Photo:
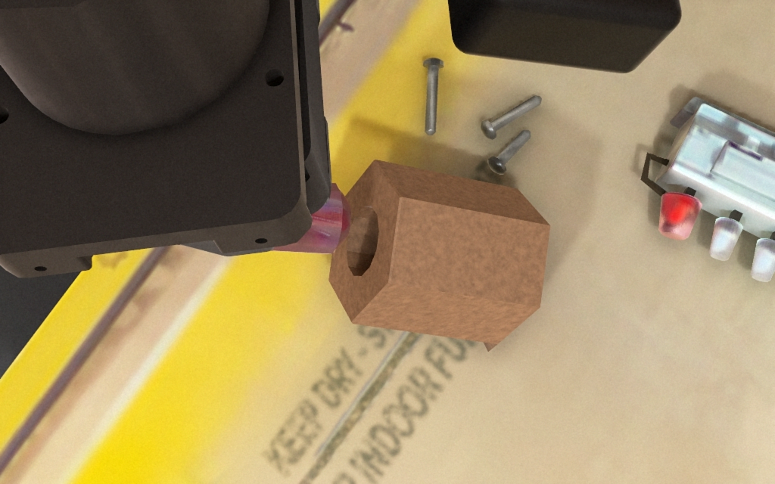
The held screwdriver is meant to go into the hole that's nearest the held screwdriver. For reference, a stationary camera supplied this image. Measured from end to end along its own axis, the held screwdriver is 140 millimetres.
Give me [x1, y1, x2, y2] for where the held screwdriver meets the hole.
[290, 150, 450, 310]
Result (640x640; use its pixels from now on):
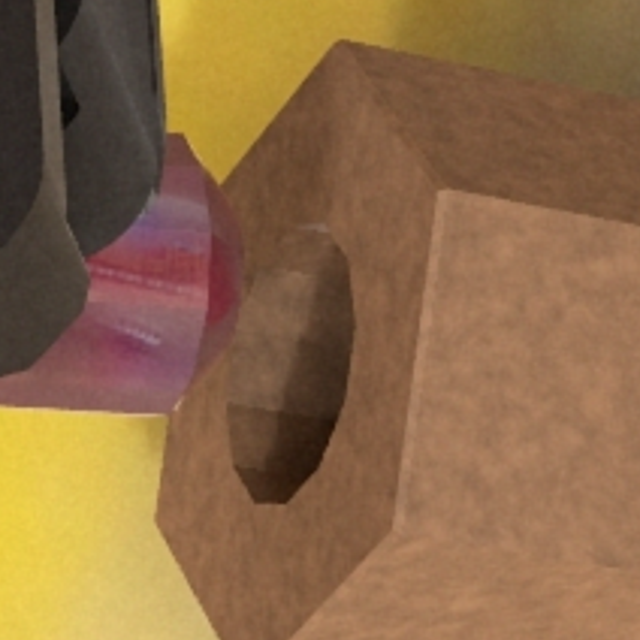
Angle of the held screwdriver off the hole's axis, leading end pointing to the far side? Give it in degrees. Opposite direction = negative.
-5
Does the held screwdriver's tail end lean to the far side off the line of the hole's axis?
yes
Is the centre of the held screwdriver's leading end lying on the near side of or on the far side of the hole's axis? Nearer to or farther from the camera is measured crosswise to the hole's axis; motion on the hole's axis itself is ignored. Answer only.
near side
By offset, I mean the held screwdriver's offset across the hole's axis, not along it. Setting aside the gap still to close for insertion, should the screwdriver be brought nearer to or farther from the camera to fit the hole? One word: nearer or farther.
farther
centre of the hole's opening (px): [289, 363]
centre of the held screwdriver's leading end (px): [217, 279]
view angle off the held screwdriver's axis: 72 degrees
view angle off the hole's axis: 65 degrees
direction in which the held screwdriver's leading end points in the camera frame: [0.94, 0.06, 0.34]
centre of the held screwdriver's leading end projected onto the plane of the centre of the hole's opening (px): [333, 300]
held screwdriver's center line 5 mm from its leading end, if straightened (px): [155, 268]
